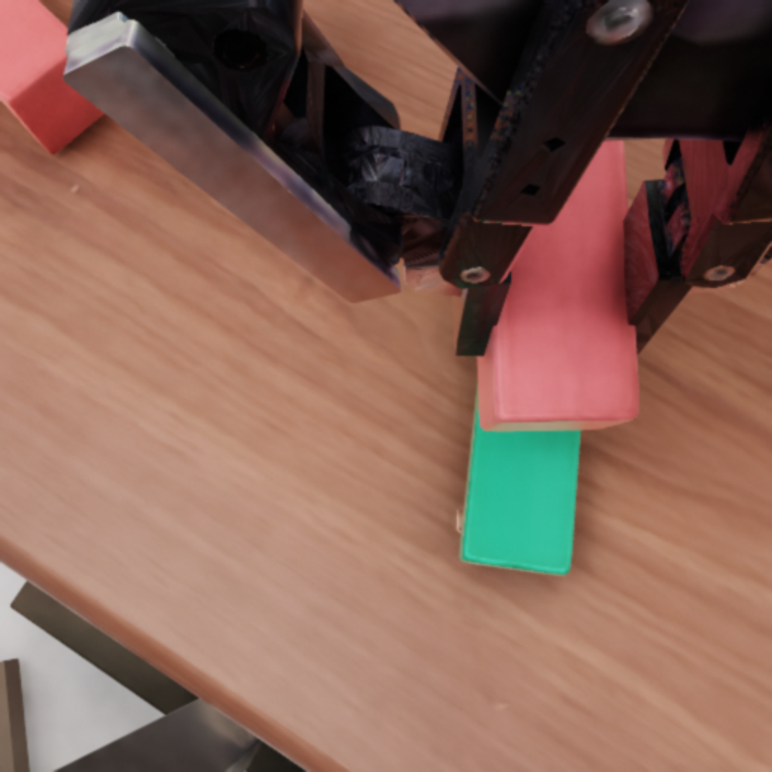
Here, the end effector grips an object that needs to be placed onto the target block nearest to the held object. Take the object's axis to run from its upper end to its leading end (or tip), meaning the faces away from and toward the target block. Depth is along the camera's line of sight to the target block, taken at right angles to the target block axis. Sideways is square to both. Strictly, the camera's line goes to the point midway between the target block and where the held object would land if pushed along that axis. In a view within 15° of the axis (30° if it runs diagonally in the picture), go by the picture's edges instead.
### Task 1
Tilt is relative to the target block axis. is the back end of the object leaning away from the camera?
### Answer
no
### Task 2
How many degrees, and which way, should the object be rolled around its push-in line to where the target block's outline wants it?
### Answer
8° clockwise.
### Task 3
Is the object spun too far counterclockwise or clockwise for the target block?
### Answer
Counterclockwise
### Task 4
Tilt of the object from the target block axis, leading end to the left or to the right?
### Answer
left
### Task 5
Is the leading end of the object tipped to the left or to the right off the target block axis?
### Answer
left
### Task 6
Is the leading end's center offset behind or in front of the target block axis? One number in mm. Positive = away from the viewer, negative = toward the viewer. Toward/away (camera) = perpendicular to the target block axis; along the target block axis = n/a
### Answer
13
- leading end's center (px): (534, 307)
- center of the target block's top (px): (530, 400)
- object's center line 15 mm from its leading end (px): (547, 291)
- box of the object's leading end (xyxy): [471, 186, 600, 432]
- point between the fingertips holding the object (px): (543, 317)
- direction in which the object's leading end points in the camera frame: [0.02, 0.13, 0.99]
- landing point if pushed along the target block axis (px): (519, 347)
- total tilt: 8°
